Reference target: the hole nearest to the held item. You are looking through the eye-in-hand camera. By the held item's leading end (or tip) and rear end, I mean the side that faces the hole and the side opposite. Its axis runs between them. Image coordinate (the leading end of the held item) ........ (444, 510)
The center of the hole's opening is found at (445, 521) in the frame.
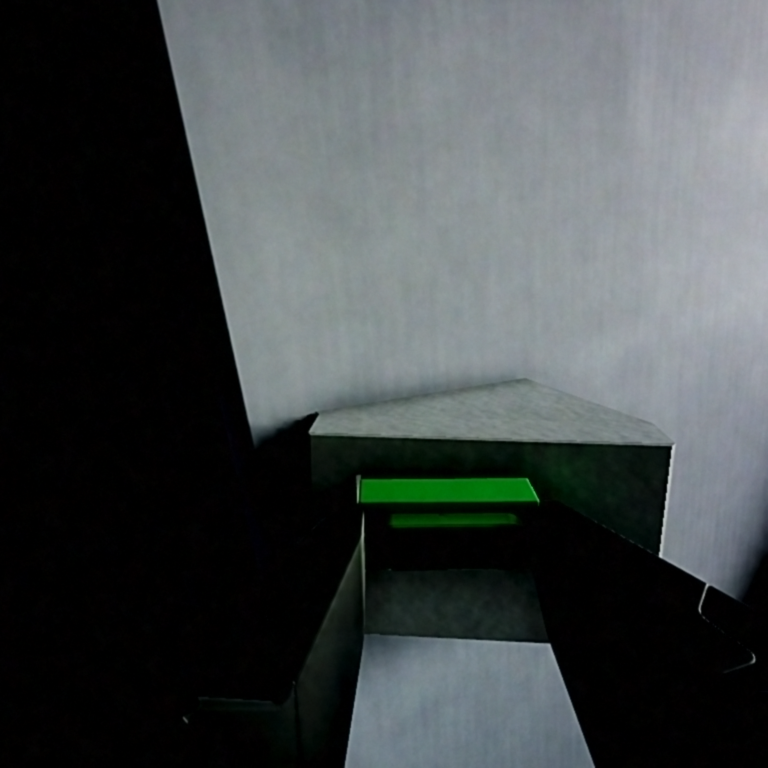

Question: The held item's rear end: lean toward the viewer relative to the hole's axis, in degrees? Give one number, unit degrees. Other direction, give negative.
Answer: -6

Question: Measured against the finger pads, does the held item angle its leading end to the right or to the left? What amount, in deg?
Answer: 0 deg

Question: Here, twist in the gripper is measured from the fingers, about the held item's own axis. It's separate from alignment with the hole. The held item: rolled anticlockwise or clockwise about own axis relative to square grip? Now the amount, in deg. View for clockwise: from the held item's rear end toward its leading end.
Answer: Clockwise, 1 deg

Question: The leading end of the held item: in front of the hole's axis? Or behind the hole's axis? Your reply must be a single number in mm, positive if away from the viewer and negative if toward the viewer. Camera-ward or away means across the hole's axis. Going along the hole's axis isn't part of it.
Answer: -5.4

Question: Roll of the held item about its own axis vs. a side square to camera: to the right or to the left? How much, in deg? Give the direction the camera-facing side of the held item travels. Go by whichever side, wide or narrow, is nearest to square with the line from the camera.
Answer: Right, 11 deg

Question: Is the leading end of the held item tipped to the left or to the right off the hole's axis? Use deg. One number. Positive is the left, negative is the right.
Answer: +4

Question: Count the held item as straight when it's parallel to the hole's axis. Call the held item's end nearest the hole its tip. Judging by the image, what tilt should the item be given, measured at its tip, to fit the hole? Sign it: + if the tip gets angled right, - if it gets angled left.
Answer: 4°

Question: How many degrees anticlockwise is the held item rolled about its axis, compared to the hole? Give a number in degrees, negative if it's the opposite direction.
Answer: +1
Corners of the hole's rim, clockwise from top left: (356, 474), (540, 481), (534, 568), (356, 560)
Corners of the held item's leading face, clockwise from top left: (359, 478), (530, 476), (525, 540), (361, 542)
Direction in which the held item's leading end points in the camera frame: [-0.01, -0.33, 0.94]
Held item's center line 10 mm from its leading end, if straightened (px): (445, 536)
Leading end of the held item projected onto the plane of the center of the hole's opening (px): (443, 494)
